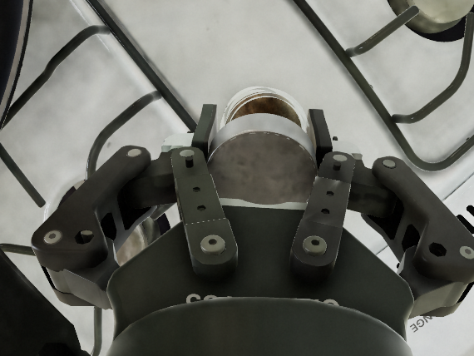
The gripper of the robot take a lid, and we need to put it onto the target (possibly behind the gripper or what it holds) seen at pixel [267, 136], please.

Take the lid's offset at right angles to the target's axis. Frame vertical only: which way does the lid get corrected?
Toward the top
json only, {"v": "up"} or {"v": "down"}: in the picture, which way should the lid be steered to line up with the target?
{"v": "up"}
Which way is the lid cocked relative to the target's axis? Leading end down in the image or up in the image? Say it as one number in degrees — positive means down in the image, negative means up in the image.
-23
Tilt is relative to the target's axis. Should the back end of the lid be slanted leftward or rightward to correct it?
It should be slanted rightward.
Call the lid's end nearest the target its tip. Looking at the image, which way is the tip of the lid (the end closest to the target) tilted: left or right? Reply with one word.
right
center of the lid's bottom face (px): (261, 160)
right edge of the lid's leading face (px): (314, 161)
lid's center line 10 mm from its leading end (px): (261, 174)
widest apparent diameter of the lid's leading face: 107 px
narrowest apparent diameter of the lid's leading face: 88 px
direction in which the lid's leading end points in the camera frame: [0.02, -0.57, 0.82]
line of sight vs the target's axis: 9°
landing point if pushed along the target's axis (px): (259, 155)
